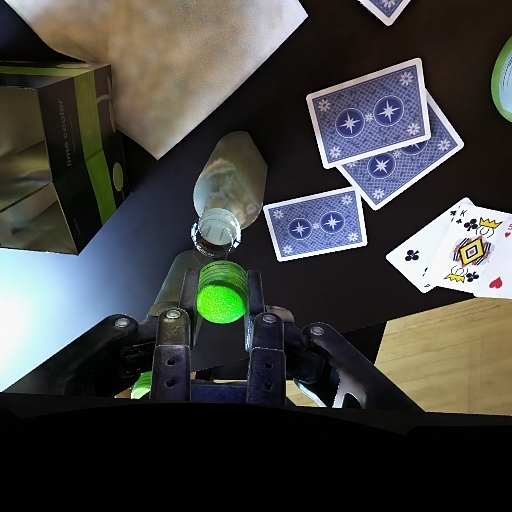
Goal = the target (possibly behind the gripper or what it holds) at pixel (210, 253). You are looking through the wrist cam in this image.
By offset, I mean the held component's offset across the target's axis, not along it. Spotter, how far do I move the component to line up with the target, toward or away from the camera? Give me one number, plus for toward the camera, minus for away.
+1 mm
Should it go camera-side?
Yes.
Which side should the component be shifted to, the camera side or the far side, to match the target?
The camera side, 1 mm.
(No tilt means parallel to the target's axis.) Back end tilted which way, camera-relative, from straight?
Toward the camera.
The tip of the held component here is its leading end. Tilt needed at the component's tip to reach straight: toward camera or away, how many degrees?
Toward, 4.5°
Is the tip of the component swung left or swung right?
It's swung left.
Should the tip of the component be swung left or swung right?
It should be swung right.
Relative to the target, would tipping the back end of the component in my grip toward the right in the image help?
No
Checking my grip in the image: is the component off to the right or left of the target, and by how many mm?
Right, 11 mm
